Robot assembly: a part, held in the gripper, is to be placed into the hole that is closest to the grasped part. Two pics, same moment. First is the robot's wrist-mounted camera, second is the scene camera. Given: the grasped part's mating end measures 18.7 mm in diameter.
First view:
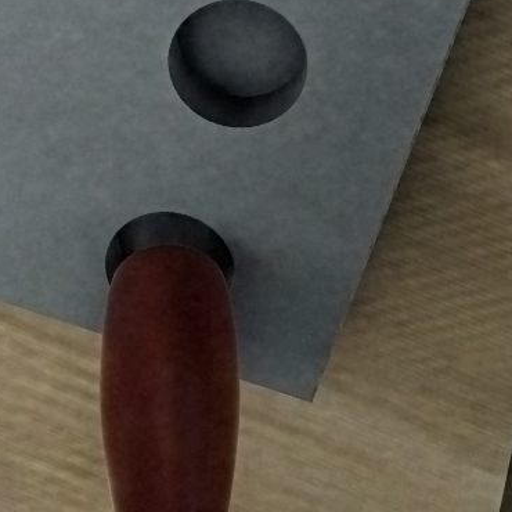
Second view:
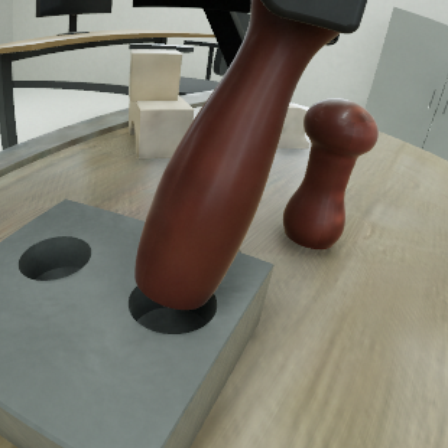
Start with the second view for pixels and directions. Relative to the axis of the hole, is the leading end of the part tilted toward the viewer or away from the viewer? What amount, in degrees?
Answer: Toward, 4°
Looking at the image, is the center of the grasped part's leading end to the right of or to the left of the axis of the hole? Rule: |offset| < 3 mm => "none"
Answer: none
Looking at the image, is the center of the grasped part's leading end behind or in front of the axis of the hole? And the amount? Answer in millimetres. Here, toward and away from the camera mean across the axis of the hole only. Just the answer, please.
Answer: Behind, 0.5 mm
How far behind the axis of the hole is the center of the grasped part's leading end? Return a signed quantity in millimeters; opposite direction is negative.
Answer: 0.5
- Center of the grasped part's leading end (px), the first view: x=168, y=282
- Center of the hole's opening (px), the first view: x=169, y=269
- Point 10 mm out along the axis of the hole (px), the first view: x=160, y=308
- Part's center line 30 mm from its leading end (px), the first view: x=170, y=461
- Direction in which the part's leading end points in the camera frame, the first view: [0.02, -0.55, 0.83]
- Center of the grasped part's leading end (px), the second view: x=171, y=285
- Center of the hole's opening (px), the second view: x=172, y=301
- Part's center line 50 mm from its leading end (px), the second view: x=275, y=53
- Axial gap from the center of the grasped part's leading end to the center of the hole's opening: 4.1 mm
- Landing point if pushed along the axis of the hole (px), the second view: x=171, y=300
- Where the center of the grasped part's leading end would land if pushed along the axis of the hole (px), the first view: x=172, y=267
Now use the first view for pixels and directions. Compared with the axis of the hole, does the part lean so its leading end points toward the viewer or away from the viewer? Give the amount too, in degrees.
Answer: Toward, 13°
